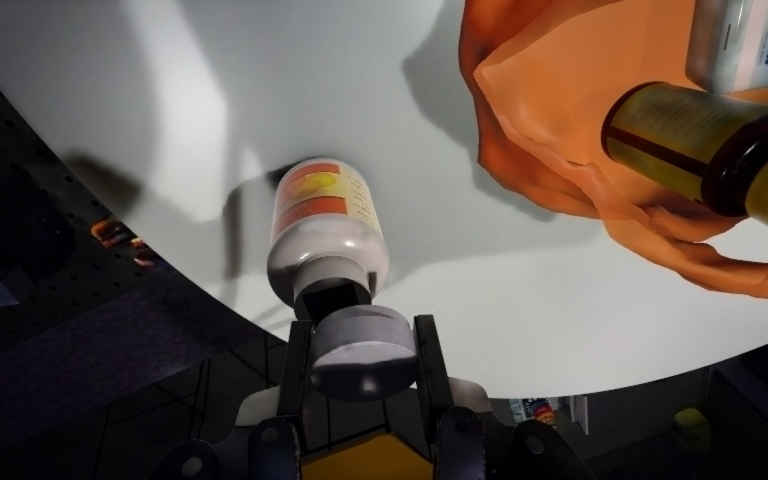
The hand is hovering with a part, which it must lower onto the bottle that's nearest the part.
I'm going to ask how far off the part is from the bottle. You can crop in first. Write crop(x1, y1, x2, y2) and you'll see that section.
crop(230, 210, 480, 460)
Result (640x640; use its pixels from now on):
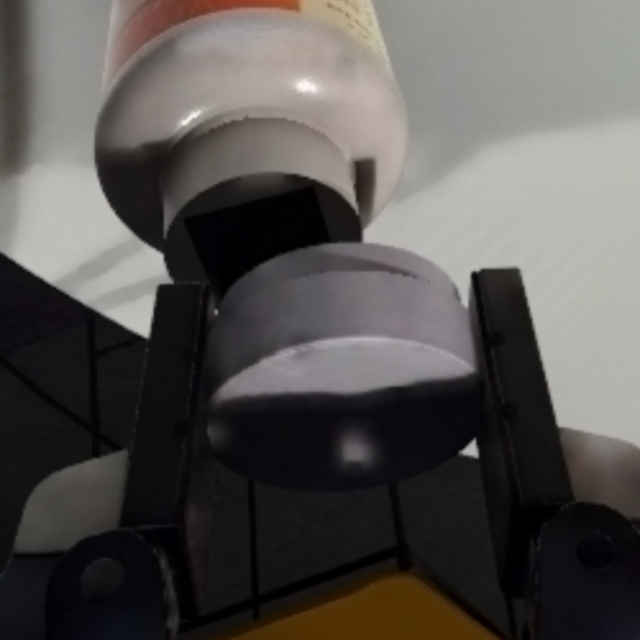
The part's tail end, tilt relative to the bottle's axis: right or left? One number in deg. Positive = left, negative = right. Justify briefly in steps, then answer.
Leading end at [340, 321]
10 mm back along its center line: [344, 381]
If it were straight, that would be at [349, 376]
The difference has a component of 5.3 px left
At about 7.17 px/mm, that's 5.3 / 7.17 = 0.7 mm
Its tail end leans asin(0.7 / 10) = 4° that way, so its leading end points right
Final answer: 4
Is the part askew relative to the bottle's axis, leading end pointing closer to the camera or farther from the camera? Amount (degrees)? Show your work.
Leading end at [340, 321]
10 mm back along its center line: [344, 381]
If it were straight, that would be at [349, 376]
The difference has a component of 4.9 px farther from the camera
At about 4.55 px/mm, that's 4.9 / 4.55 = 1.1 mm
Its tail end leans asin(1.1 / 10) = 6° that way, so its leading end points closer to the camera
Final answer: closer, 6 degrees
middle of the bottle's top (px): [265, 248]
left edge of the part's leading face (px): [216, 332]
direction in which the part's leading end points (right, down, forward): [-0.10, -0.66, 0.75]
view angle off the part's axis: 55 degrees
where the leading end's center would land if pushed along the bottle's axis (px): [326, 239]
